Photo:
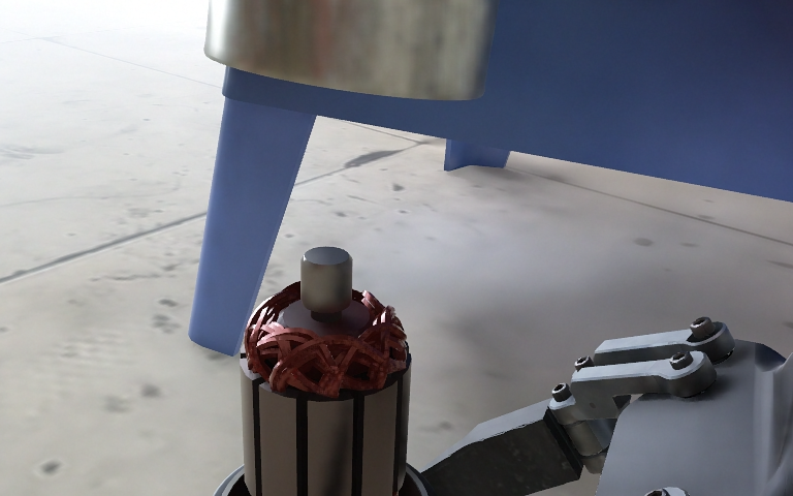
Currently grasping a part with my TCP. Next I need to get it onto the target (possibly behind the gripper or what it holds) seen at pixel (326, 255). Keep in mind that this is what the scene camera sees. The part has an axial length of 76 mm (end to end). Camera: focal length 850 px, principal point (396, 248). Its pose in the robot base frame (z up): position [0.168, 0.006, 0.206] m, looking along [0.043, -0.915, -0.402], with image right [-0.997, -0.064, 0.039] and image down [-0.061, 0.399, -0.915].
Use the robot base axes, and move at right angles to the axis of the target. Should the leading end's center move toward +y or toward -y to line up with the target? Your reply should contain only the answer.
+y

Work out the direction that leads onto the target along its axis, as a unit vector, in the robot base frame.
[0.00, 0.00, -1.00]

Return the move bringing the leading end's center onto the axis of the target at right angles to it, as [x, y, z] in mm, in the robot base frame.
[2.7, 7.9, 0.0]

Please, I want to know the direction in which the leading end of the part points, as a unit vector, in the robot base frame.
[0.11, 0.11, -0.99]

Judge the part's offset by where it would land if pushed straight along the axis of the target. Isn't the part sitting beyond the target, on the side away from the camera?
Yes

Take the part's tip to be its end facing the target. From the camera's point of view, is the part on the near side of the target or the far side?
The far side.

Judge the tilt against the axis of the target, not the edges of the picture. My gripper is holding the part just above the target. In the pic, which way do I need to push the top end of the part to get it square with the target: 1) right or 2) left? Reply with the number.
2

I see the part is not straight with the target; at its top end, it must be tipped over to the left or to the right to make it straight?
It must be tipped to the left.

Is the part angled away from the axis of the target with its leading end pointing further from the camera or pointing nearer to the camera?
nearer

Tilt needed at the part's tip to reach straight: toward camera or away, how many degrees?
Away, 6°
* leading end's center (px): (346, 72)
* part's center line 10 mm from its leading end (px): (352, 23)
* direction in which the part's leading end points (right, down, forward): [-0.15, 0.94, 0.30]
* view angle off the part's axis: 84°
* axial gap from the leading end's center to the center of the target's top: 39.2 mm
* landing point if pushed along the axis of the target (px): (343, 242)
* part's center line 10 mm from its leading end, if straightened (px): (346, 23)
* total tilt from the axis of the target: 9°
